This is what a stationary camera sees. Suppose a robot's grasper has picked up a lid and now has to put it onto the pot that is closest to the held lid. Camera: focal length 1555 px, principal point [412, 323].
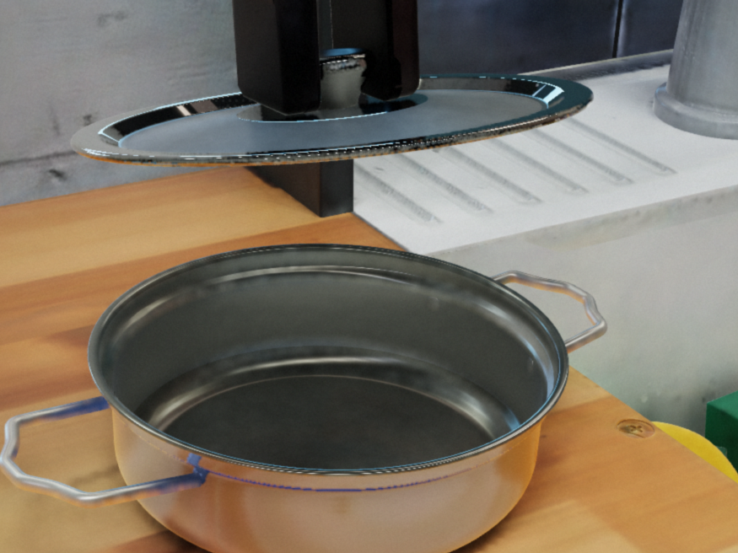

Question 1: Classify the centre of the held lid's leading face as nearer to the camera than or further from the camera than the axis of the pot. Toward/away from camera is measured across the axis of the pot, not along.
nearer

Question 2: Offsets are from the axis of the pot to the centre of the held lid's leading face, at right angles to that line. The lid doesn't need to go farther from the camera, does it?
Yes, it does.

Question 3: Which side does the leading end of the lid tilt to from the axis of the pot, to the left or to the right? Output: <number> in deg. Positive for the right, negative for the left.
7

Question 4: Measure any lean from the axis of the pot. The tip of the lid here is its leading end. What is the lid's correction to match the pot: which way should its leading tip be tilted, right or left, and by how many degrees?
Left, 7 degrees

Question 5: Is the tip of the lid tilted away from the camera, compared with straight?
No

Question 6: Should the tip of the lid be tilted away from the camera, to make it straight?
Yes
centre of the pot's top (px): [330, 342]
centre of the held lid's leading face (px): [333, 125]
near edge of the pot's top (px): [326, 475]
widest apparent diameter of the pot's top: 484 px
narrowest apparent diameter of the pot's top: 229 px
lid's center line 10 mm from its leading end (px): [328, 73]
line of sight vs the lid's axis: 82°
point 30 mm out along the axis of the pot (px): [335, 211]
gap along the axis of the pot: 50.3 mm
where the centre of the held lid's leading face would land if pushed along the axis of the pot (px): [326, 356]
